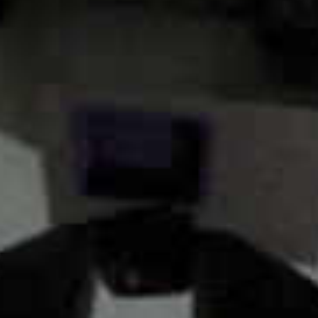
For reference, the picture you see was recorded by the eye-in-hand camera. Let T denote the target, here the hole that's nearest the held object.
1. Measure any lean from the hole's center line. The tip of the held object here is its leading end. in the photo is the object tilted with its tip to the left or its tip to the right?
left
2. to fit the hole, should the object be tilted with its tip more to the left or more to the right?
right
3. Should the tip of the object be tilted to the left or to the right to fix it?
The tip should be tilted to the right.
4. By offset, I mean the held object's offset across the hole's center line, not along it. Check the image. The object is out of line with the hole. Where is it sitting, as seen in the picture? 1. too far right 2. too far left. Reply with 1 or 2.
1
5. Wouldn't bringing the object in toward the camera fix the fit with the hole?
No
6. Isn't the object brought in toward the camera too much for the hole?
Yes
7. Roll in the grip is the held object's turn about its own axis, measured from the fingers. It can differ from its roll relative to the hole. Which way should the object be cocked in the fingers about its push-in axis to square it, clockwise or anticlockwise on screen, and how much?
clockwise, 9°
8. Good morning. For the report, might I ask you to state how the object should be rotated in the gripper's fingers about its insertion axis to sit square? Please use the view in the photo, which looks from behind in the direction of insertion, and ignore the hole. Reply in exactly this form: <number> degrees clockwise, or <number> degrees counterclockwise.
9 degrees clockwise
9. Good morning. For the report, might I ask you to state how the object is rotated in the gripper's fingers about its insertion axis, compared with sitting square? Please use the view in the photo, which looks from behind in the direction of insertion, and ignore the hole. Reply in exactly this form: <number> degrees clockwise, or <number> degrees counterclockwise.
9 degrees counterclockwise
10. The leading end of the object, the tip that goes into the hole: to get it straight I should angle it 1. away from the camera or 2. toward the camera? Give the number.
2
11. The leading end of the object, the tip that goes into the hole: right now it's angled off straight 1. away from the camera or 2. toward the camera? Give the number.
1
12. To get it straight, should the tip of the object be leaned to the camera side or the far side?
Lean it 5° to the camera side.
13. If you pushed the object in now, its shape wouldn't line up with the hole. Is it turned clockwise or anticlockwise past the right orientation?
It's turned anticlockwise past it.
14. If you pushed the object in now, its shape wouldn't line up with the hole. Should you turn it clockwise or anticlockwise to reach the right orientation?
Turn it clockwise.
